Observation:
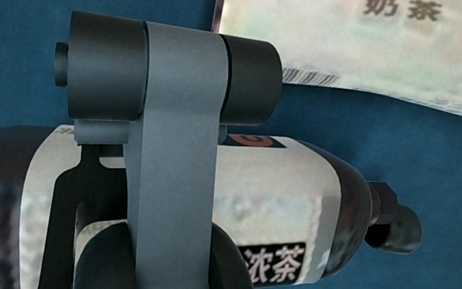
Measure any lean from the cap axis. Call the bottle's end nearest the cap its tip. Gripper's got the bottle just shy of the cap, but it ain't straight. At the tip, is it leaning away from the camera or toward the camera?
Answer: Away
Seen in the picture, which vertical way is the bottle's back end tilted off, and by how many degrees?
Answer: Down, 11°
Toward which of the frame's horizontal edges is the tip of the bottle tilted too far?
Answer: Toward the top edge
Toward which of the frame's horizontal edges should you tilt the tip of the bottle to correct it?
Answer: Toward the bottom edge
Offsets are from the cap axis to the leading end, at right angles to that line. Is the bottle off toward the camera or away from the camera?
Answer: toward the camera
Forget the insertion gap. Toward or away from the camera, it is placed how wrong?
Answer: Too much toward the camera
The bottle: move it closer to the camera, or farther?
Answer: Farther
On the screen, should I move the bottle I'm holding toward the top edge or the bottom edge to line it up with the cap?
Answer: bottom
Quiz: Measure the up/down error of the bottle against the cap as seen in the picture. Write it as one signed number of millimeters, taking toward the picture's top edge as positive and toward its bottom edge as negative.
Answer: +12 mm
